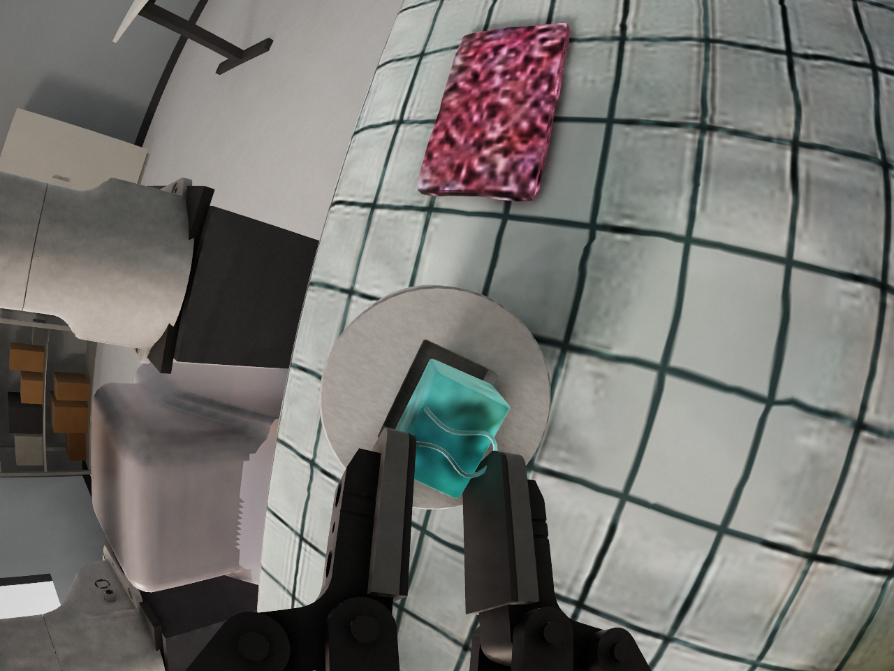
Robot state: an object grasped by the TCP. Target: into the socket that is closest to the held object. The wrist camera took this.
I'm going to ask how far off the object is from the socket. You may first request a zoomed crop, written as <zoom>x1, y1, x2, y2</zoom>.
<zoom>310, 240, 590, 520</zoom>
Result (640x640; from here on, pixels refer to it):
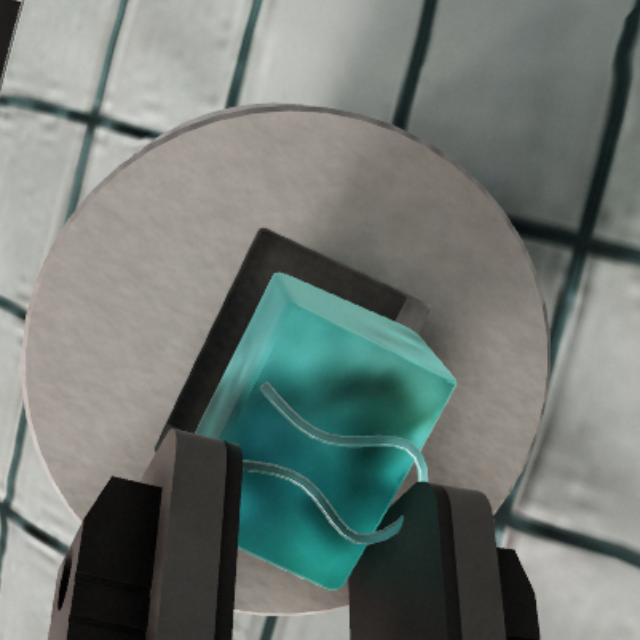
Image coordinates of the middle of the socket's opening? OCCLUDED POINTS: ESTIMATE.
(291, 380)
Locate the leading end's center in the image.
(294, 398)
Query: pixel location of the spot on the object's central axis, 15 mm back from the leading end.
(316, 450)
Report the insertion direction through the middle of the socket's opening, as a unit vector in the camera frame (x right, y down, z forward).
[-0.10, -0.13, 0.99]
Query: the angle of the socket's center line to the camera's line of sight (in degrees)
17
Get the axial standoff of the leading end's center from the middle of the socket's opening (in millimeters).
2
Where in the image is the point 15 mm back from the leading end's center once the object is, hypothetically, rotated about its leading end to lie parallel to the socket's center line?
(306, 439)
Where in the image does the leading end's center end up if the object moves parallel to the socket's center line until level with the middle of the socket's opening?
(293, 394)
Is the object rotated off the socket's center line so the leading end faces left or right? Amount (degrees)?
3° left
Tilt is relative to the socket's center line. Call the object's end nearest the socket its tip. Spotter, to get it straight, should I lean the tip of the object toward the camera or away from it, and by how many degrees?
Away from the camera, 6°
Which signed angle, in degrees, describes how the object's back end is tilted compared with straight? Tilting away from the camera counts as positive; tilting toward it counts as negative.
+6°
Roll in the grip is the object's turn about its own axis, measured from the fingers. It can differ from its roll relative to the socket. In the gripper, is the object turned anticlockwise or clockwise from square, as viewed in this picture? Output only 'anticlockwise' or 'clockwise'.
clockwise
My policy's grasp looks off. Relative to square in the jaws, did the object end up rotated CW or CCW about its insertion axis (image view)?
CW
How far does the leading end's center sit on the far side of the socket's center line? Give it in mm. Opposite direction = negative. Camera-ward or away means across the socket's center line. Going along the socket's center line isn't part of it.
2
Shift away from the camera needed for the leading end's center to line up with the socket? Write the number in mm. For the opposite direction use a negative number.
-2
